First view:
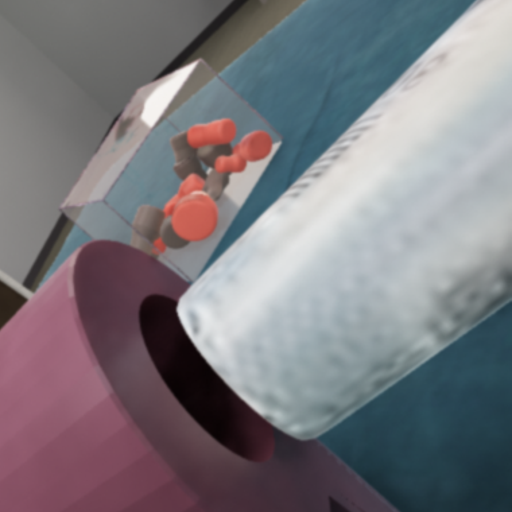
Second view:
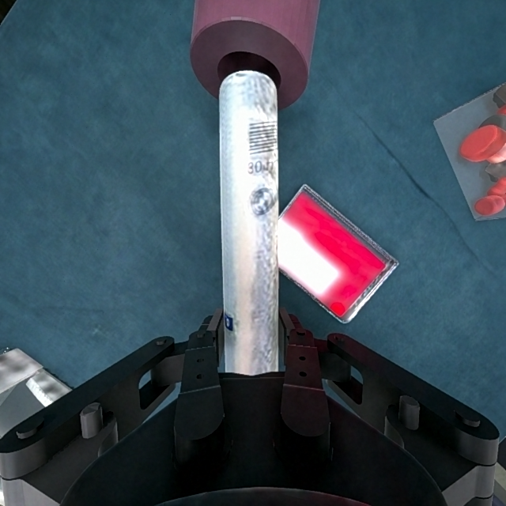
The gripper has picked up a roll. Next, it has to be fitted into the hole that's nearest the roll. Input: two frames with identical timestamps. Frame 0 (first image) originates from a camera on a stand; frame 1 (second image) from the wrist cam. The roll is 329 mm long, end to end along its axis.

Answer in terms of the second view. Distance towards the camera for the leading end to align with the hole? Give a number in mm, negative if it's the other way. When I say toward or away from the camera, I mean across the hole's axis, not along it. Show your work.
The second view: leading end at (248, 90), hole at (249, 79)
The first view: leading end at (238, 368), hole at (207, 369)
Let g be the gap along the axis, d the offset away from the second view's camera, and s the offset to the right in the second view
s ≈ 0.1 mm
In the second view it looks 5.6 mm out along the axis: 0.83 g + 0.56 d = 5.6
In the first view it looks 3.1 mm across the axis (down is positive): 0.84 d - 0.54 s = 3.1
Solving: g = 4.2 mm, d = 3.8 mm
=> 3.8
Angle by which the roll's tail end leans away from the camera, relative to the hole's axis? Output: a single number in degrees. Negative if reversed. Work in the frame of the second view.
-1
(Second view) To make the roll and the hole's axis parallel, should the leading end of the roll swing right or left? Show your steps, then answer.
Leading end at (248, 90)
50 mm back along its center line: (249, 174)
If it were straight, that would be at (237, 173)
The difference has a component of 11.8 px right
At about 1.56 px/mm, that's 11.8 / 1.56 = 7.6 mm
Its tail end leans asin(7.6 / 50) = 9° that way, so its leading end points left
=> Right
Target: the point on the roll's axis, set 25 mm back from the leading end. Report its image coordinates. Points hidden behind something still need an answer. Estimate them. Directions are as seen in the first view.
(345, 274)
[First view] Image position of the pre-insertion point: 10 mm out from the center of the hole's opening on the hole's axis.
(249, 339)
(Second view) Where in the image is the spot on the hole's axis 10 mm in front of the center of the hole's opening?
(247, 96)
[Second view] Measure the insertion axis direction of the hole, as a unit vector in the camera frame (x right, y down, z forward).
[0.14, -0.99, -0.10]
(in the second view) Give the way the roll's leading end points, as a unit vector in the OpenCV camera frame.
[-0.01, -1.00, -0.10]
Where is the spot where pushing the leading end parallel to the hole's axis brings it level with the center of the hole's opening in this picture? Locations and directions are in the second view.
(249, 83)
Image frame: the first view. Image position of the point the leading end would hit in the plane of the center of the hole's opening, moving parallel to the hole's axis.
(221, 380)
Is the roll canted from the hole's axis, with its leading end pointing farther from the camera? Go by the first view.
No
